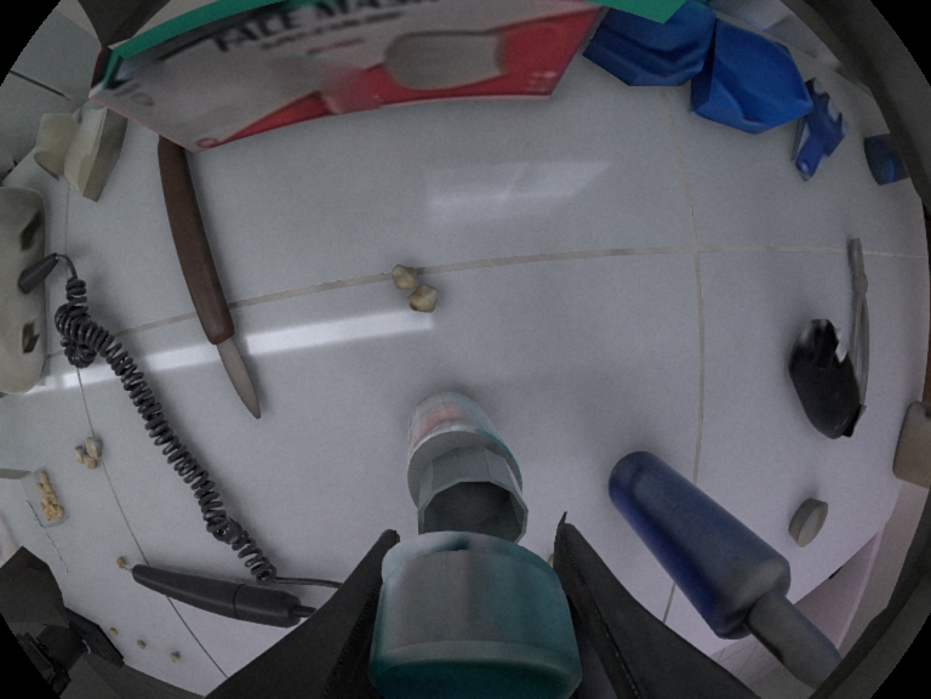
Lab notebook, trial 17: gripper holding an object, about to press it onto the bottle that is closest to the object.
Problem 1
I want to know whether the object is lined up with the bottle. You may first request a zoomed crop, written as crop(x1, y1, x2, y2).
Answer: crop(240, 299, 640, 699)
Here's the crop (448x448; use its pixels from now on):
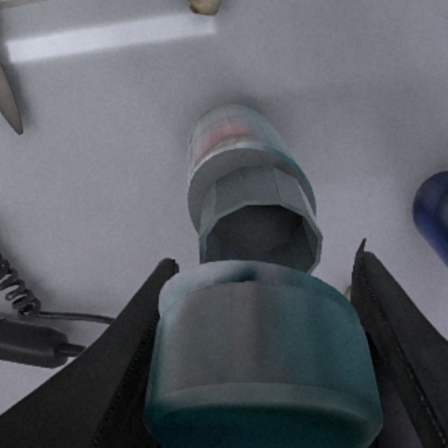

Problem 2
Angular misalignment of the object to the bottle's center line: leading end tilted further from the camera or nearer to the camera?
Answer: nearer

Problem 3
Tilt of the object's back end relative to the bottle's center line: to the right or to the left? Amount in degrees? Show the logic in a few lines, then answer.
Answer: Leading end at x=259, y=332
20 mm back along its center line: x=253, y=427
If it were straight, that would be at x=269, y=417
The difference has a component of 17.9 px to the left
At about 6.55 px/mm, that's 17.9 / 6.55 = 2.7 mm
Its back end leans asin(2.7 / 20) = 8° that way, so its leading end points to the right
So: left, 8°

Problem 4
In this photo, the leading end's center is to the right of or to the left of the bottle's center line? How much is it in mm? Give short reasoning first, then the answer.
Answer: Leading end at x=259, y=332, bottle at x=261, y=252
Gap along the axis ≈ 28.1 mm
Pushed straight on, it lands at x=251, y=251
Its miss has a component of 10.1 px to the left
Scale that way ≈ 4.11 px/mm
Offset = 10.1 / 4.11 = 2.5 mm
So: left, 2.5 mm

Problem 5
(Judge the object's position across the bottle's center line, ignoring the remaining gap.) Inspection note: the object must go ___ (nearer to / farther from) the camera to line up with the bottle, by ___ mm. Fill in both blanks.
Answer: Farther from, 0.9 mm

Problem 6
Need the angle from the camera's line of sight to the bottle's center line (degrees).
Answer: 36°

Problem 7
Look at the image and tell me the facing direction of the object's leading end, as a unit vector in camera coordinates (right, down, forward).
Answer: [0.06, -0.33, 0.94]

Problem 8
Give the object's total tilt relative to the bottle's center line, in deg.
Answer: 13°
